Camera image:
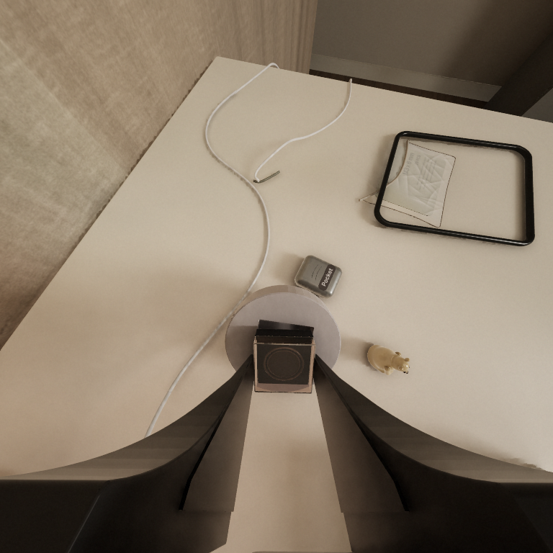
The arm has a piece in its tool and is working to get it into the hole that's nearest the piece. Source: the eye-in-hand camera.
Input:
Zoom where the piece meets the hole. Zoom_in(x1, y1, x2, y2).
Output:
zoom_in(230, 290, 350, 410)
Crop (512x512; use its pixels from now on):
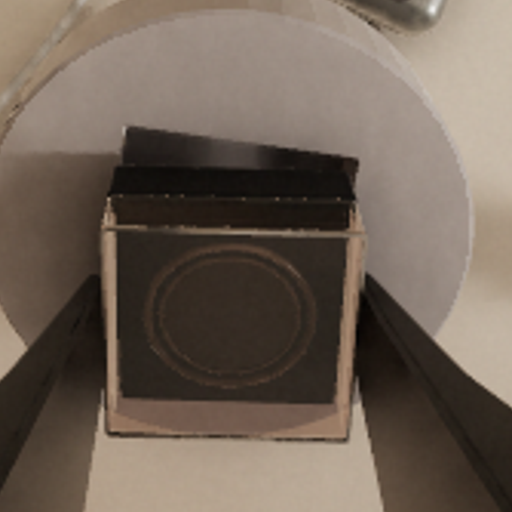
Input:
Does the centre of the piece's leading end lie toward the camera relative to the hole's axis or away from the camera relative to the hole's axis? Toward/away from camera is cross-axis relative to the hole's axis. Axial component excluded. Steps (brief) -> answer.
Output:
Leading end at [228, 264], hole at [225, 243]
Gap along the axis ≈ 3.3 mm
Pushed straight in, it lands at [228, 253]
Its miss has a component of 9.9 px away from the camera
Scale that way ≈ 4.57 px/mm
Offset = 9.9 / 4.57 = 2.2 mm
Answer: away
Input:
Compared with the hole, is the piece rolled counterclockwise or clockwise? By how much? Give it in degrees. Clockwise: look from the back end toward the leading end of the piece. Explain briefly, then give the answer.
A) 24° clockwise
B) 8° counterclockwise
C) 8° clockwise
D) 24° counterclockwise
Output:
Across its leading end, its midline runs from [115, 262] to [341, 267]
Matched to the hole, that would run from [116, 249] to [339, 280]
So it's rolled about 8° counterclockwise
Answer: B
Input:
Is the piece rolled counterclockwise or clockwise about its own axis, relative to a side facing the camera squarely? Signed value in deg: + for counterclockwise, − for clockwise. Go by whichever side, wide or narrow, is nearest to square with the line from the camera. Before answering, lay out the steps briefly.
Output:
Across its leading end, its midline runs from [115, 262] to [341, 267]
Square to the camera, that would run from [116, 266] to [341, 263]
So it's rolled about 3° clockwise
Answer: -3
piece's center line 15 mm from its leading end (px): [229, 327]
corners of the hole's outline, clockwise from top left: [124, 124], [362, 158], [317, 351], [97, 321]
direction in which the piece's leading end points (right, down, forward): [0.02, -0.28, 0.96]
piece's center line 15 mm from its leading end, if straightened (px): [230, 326]
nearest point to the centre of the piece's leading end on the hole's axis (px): [225, 254]
